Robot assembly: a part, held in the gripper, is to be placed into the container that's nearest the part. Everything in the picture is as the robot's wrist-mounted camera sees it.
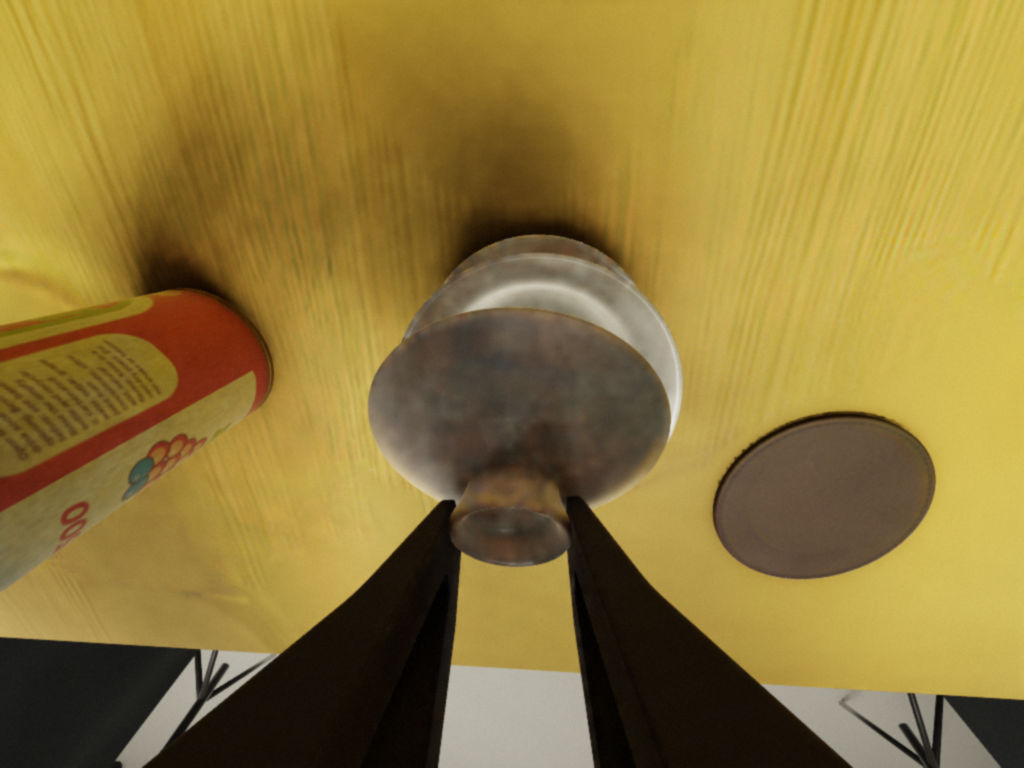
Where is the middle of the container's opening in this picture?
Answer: [535, 402]
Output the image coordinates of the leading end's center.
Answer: [516, 433]
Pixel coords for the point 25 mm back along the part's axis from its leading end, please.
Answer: [510, 522]
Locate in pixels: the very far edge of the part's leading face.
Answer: [511, 512]
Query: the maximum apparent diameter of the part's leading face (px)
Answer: 300 px
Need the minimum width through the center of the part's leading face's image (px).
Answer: 208 px
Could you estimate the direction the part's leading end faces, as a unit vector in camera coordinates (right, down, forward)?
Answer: [0.06, -0.66, 0.75]
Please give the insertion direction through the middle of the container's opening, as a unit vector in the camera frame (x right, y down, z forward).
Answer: [0.07, -0.40, 0.91]
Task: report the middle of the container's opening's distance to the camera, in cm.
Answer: 12.4 cm
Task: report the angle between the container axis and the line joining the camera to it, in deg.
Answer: 26.1 degrees
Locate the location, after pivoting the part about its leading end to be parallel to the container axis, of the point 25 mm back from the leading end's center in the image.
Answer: [509, 497]
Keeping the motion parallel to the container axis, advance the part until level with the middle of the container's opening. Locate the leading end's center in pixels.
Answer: [521, 396]
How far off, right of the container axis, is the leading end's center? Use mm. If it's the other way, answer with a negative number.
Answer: -4.5
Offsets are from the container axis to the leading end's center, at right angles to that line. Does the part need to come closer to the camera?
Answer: No.
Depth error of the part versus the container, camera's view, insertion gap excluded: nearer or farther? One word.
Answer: nearer
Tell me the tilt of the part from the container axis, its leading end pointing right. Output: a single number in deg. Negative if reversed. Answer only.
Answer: -1.4
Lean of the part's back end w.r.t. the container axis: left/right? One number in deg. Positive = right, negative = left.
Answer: 1.4
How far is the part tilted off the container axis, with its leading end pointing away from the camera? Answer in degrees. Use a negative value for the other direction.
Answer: -17.4
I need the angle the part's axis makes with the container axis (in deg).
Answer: 17.4 degrees
